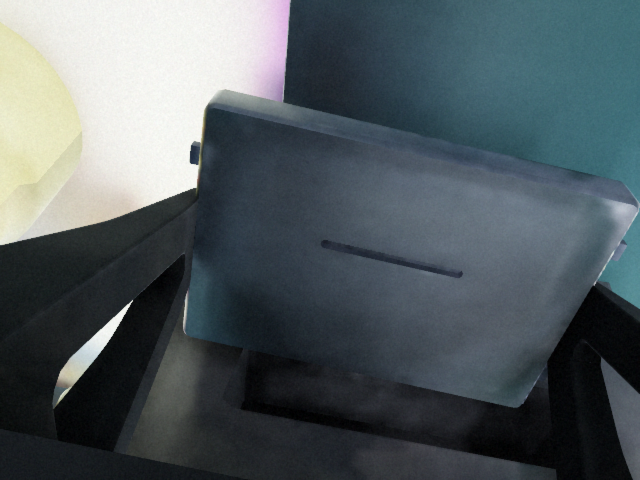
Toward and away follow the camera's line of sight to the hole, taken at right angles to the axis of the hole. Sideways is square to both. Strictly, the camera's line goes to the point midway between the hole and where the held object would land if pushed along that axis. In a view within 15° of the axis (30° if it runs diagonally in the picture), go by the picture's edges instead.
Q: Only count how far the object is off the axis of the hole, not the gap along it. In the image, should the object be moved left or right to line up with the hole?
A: Right

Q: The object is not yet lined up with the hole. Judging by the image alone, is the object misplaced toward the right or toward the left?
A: Toward the left

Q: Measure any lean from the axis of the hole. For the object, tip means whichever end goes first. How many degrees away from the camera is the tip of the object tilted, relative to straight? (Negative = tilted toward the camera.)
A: -8°

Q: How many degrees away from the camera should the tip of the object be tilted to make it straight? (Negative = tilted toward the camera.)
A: 8°

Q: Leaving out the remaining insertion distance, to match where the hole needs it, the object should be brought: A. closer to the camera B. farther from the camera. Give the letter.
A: A

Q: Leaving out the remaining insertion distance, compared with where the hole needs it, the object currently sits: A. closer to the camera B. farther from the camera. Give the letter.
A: B

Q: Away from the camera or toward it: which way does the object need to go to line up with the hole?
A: toward
